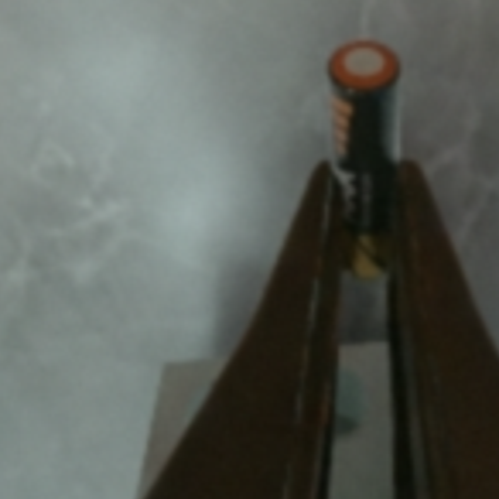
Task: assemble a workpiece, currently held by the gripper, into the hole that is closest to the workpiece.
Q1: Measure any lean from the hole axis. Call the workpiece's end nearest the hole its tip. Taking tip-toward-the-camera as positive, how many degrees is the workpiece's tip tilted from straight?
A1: -11.0 degrees
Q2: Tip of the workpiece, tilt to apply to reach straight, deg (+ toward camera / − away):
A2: 11.0°
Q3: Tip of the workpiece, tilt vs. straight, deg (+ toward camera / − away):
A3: -11.0°
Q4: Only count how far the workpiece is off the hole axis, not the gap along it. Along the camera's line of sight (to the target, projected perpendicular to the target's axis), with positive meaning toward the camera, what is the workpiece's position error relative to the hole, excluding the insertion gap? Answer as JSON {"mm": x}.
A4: {"mm": -5}
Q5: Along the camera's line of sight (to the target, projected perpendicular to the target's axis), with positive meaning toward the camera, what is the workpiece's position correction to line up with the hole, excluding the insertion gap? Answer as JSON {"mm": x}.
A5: {"mm": 5}
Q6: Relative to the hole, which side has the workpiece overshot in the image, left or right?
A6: Right
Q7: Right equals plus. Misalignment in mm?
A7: 4 mm
